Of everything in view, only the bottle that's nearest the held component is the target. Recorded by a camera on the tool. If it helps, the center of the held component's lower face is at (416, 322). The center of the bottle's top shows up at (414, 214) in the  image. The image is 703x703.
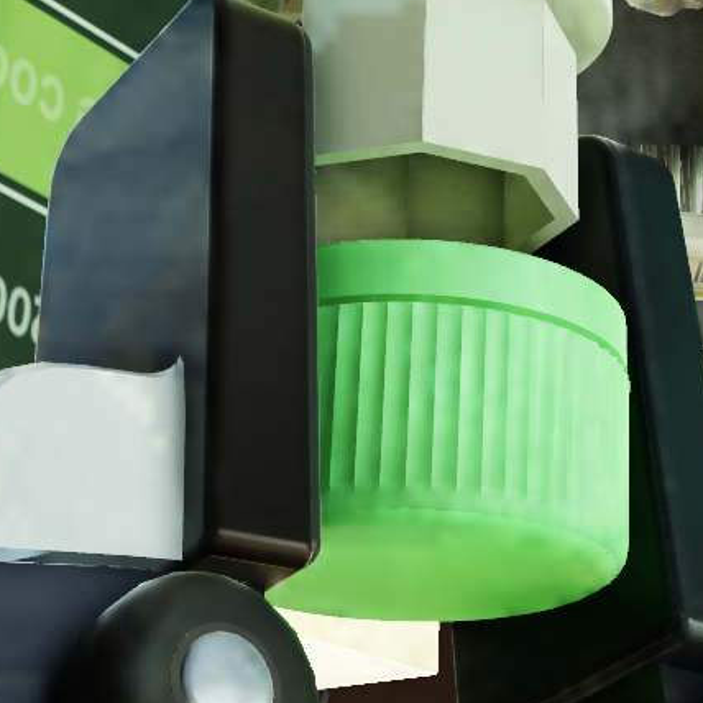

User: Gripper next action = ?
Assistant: It's lined up and straight, so slide it straight on.
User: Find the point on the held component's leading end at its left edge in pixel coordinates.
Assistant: (204, 315)
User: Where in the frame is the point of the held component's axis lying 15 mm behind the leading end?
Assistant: (406, 562)
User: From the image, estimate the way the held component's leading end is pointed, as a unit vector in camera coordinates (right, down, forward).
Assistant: [0.00, -0.88, 0.48]
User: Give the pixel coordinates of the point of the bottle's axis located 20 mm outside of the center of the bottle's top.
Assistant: (401, 525)
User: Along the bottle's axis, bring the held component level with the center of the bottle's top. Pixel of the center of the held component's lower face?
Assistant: (420, 218)
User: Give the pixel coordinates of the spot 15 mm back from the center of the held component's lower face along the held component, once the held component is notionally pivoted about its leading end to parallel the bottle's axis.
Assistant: (407, 563)
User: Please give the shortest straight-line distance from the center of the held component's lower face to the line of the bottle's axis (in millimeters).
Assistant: 1 mm
